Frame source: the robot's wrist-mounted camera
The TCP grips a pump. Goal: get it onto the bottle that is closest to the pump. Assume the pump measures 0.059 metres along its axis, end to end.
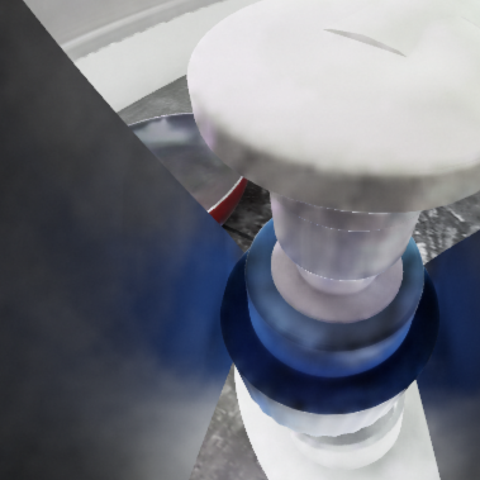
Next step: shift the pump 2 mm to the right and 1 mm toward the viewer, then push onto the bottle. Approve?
Not yet. Tilt the pump's top 6 degrees to the left and 13 degrees away from the viewer, pivoting on its lower end. Then make that move, and guide it straight on.
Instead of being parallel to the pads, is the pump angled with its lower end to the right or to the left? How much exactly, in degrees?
Right, 1 degree
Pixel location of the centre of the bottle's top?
[341, 393]
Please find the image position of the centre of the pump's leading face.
[325, 354]
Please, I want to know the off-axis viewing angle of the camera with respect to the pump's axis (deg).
19 degrees
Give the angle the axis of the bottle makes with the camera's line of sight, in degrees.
26 degrees
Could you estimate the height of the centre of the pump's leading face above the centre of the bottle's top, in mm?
16 mm
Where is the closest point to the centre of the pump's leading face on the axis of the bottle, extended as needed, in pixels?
[335, 355]
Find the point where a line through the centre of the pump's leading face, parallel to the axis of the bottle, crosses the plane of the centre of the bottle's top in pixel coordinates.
[332, 392]
